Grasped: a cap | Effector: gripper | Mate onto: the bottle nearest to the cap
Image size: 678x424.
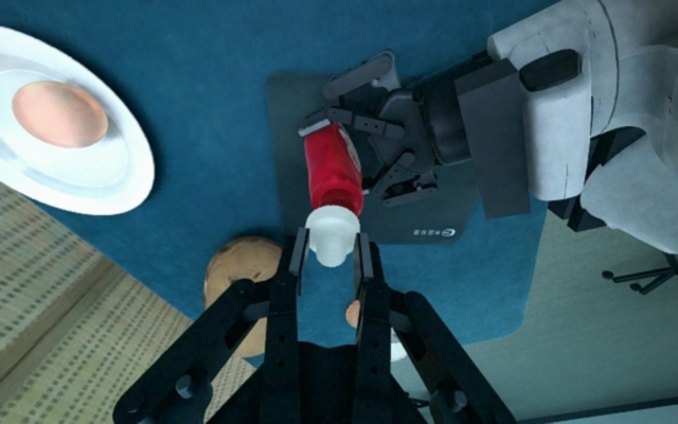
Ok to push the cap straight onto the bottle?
Not yet. Swing the cap's tail end 4° right and 3° closer to the camera, pivoting on its leading end. Shift the cap 5 mm right and 3 mm closer to the camera. Then slide it straight on.
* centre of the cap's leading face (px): (332, 226)
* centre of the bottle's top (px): (338, 213)
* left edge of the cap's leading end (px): (306, 226)
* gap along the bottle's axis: 12 mm
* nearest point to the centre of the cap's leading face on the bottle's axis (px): (339, 223)
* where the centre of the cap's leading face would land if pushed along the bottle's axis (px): (332, 216)
